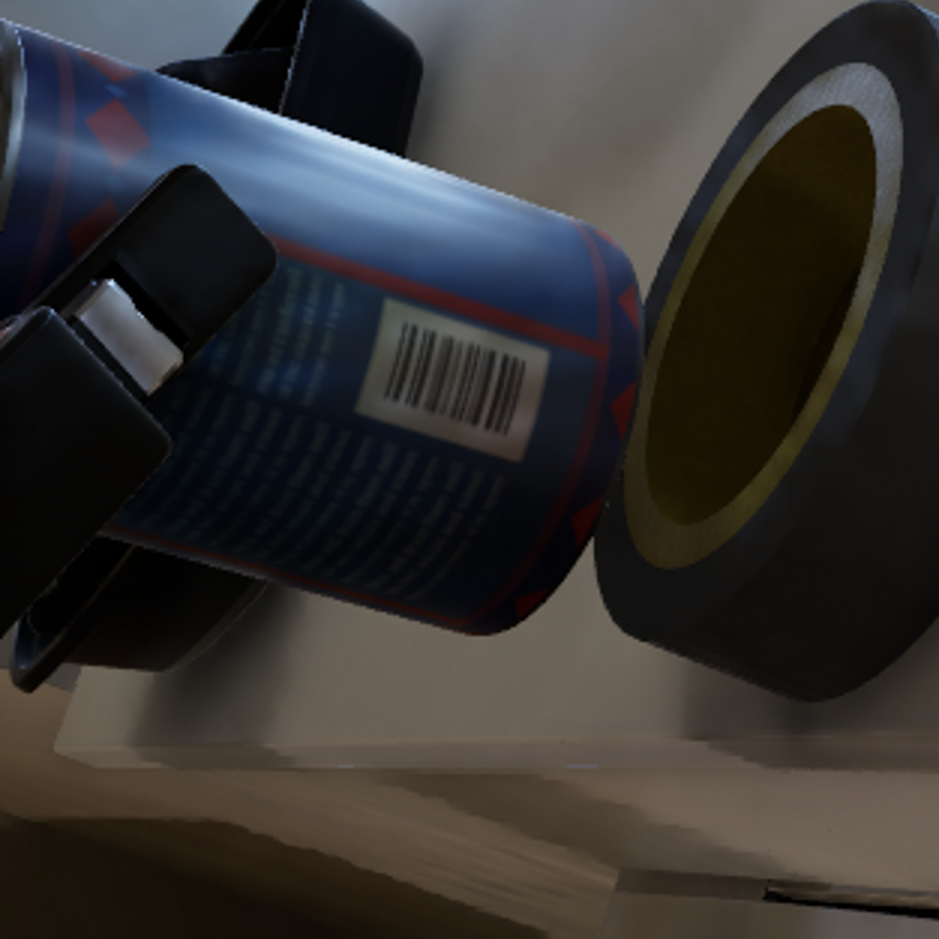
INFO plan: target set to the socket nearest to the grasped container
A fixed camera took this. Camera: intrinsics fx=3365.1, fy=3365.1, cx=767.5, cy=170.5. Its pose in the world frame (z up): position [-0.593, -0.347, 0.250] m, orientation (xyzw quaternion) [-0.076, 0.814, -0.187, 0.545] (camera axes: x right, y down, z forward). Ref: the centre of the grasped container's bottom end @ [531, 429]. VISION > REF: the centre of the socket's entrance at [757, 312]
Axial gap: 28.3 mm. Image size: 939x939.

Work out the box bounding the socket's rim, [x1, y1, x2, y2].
[645, 104, 877, 523]
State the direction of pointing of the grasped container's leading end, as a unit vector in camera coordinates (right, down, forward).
[0.82, 0.30, 0.49]
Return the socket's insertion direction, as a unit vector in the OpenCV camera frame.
[0.86, 0.39, 0.34]
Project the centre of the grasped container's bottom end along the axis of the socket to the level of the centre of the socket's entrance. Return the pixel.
[674, 487]
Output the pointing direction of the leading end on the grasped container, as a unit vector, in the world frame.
[0.15, -0.10, -0.98]
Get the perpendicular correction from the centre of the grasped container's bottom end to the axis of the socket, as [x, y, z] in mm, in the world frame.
[-9.5, -32.6, 0.0]
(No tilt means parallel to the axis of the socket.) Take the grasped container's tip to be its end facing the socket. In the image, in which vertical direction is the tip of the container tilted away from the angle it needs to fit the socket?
Up
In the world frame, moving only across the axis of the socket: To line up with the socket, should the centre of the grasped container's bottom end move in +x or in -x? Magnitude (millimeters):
9.5 mm -x
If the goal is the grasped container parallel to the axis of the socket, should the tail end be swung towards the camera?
No
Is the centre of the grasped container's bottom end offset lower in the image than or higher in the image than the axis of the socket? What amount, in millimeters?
33.8 mm lower
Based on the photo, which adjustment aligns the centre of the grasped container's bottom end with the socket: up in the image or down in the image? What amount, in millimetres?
33.8 mm up
